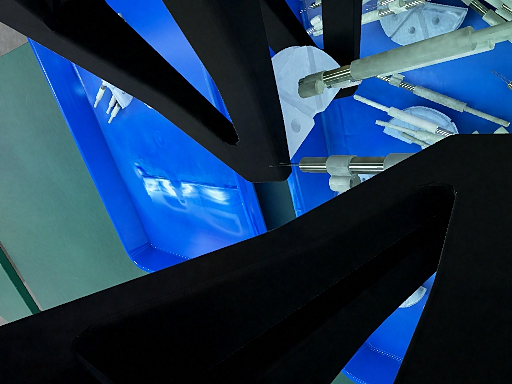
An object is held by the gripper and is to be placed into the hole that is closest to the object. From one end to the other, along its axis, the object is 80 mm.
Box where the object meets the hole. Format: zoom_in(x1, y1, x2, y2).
zoom_in(240, 80, 440, 280)
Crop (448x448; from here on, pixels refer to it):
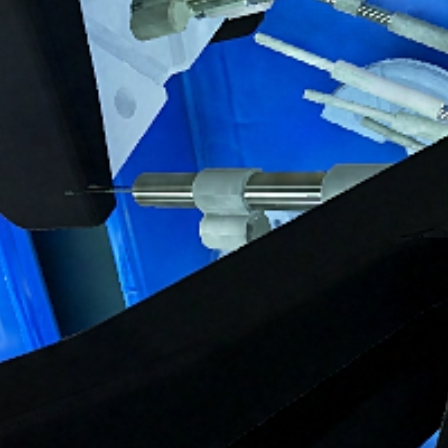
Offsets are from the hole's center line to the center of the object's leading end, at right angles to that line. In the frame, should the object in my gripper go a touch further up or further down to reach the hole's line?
up
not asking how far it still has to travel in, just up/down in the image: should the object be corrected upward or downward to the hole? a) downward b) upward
b
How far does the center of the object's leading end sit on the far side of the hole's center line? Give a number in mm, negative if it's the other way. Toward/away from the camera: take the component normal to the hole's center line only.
-10.7
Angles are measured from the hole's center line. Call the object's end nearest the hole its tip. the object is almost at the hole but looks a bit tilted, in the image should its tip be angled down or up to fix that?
its tip should be angled down.
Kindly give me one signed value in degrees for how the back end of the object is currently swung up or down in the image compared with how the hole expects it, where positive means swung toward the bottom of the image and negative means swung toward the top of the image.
+4°
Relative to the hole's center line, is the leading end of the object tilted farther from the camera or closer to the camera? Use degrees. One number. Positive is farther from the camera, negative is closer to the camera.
7
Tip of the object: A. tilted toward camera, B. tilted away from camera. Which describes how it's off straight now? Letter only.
B
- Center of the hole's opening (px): (123, 103)
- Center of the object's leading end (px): (72, 189)
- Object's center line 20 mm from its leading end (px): (212, 191)
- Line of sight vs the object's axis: 40 degrees
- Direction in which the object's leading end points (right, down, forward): [-0.61, -0.06, 0.79]
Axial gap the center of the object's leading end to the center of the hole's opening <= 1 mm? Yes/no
Yes
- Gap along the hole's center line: 0.1 mm
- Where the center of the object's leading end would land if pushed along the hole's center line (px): (71, 189)
